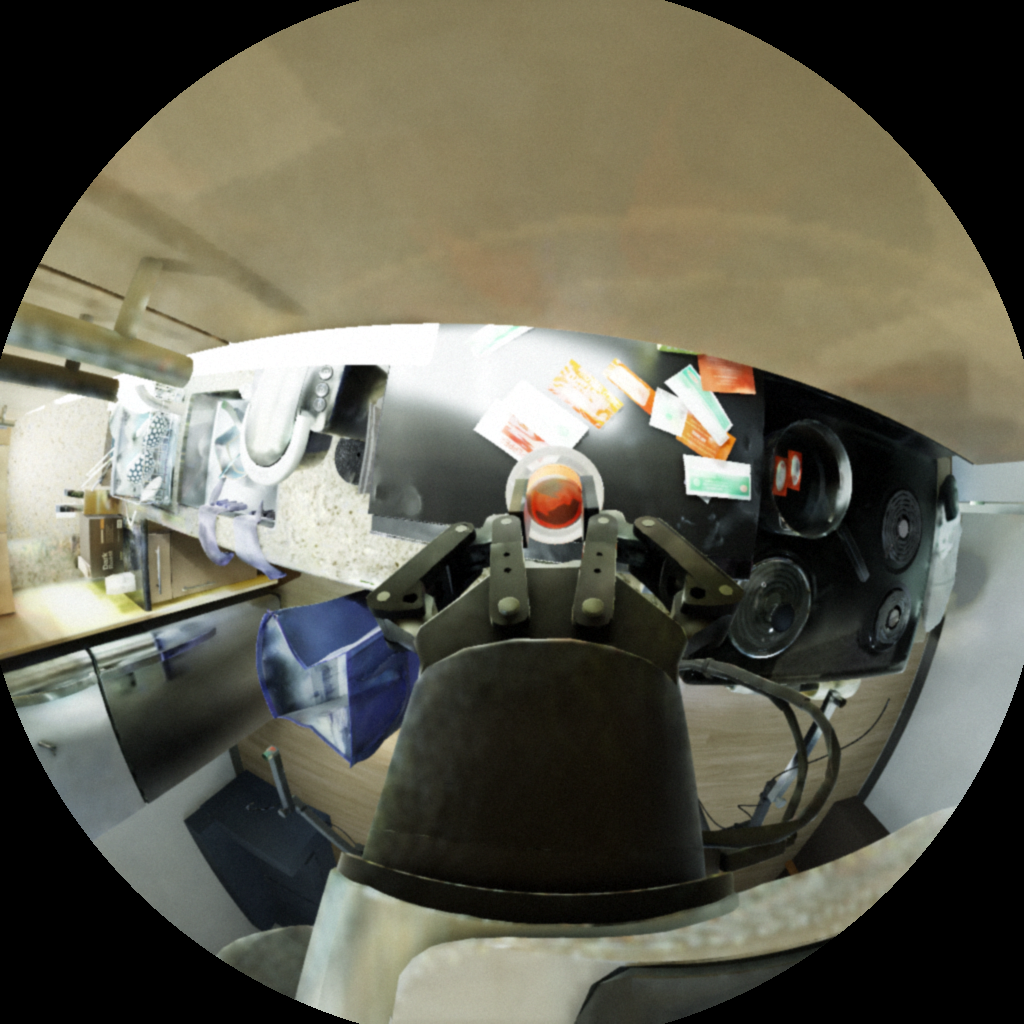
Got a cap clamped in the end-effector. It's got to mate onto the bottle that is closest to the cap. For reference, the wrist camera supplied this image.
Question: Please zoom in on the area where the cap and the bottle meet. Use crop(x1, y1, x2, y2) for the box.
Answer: crop(490, 440, 610, 560)
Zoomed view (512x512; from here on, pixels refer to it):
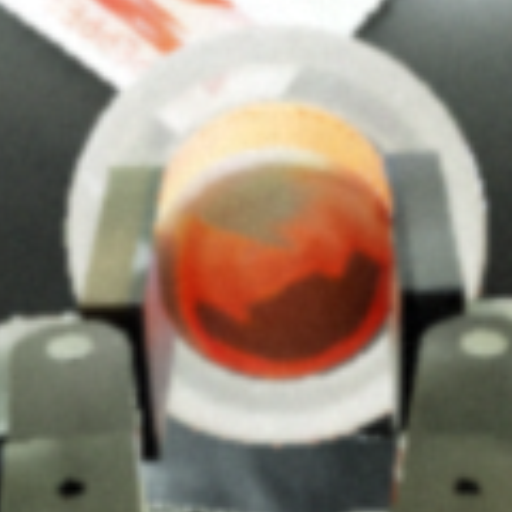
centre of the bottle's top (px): (273, 224)
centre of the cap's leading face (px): (276, 216)
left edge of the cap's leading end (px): (156, 217)
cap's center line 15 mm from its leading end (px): (277, 263)
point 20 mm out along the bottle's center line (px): (271, 220)
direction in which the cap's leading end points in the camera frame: [0.10, -0.41, 0.91]

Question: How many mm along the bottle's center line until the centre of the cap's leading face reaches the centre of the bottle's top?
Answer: Can't tell exactly from nearly end-on: about 0 to 19 mm. A side view would help.
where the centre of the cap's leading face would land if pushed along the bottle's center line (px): (277, 219)

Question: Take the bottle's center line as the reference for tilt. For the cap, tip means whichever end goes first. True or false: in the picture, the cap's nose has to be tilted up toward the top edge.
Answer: False

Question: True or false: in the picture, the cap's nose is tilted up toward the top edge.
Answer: True

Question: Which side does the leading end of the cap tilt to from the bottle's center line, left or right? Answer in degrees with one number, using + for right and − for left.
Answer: -1

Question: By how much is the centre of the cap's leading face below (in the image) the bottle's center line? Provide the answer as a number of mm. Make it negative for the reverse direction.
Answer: -1
